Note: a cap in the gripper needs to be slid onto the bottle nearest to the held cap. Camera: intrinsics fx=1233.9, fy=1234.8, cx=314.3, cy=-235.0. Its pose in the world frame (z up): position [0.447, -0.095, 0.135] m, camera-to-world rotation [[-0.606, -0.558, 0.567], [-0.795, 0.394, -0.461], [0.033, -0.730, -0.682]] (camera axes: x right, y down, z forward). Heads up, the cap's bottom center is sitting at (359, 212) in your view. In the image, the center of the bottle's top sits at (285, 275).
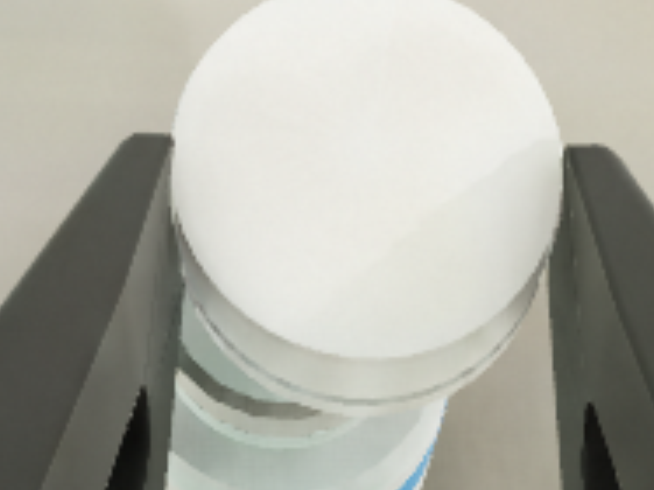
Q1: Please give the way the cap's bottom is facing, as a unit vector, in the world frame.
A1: [0.08, -0.09, -0.99]

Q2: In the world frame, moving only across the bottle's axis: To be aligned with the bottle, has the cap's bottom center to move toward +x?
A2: Yes

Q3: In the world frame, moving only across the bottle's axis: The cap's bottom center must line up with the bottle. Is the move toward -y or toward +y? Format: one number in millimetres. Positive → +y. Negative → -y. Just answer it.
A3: 5.0

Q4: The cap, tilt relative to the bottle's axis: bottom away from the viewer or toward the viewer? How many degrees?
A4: 7° away

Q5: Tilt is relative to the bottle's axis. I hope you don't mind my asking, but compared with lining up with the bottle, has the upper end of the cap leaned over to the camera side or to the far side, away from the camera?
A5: Camera side

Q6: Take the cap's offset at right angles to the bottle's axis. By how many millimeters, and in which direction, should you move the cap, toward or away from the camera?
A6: 1.7 mm toward the camera

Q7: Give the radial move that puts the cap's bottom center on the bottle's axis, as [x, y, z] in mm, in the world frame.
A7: [2.2, 5.0, 0.0]
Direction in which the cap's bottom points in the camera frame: [-0.01, 0.64, 0.77]
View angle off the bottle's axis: 24°
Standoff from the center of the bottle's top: 7.9 mm
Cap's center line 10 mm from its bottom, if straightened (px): (367, 142)
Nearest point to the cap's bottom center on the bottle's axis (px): (287, 227)
